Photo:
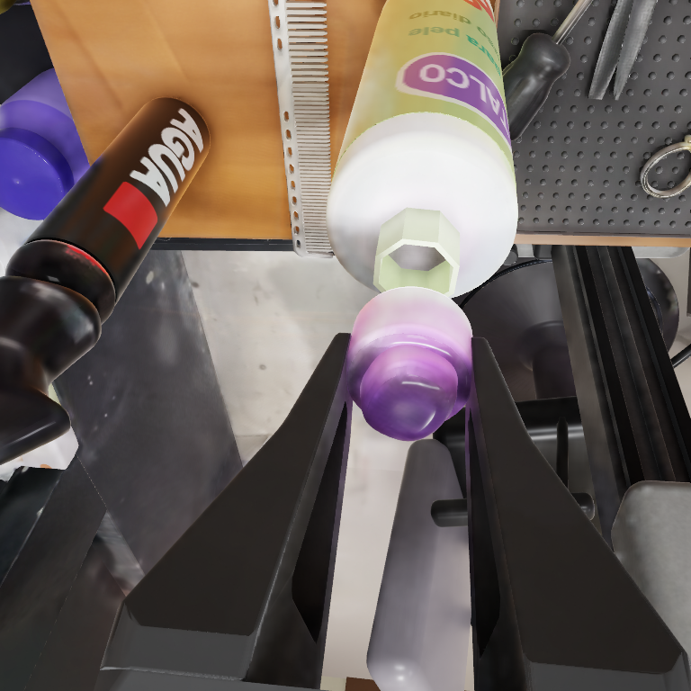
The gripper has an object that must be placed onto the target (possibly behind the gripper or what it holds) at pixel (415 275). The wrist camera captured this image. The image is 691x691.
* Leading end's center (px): [412, 335]
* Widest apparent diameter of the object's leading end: 119 px
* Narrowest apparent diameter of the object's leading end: 97 px
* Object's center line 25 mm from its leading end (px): [405, 406]
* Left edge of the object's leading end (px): [353, 330]
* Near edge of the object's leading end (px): [416, 284]
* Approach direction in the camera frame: [0.13, -0.68, 0.72]
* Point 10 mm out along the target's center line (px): [413, 300]
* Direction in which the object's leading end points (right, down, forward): [0.14, -0.58, 0.80]
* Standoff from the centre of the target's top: 20 mm
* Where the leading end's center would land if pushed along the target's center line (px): [416, 284]
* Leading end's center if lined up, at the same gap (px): [411, 327]
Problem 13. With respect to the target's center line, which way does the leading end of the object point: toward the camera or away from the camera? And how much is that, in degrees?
Away, 7.3°
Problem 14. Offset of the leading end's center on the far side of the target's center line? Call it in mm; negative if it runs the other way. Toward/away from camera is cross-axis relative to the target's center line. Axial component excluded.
3
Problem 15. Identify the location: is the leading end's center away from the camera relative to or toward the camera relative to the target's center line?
Away
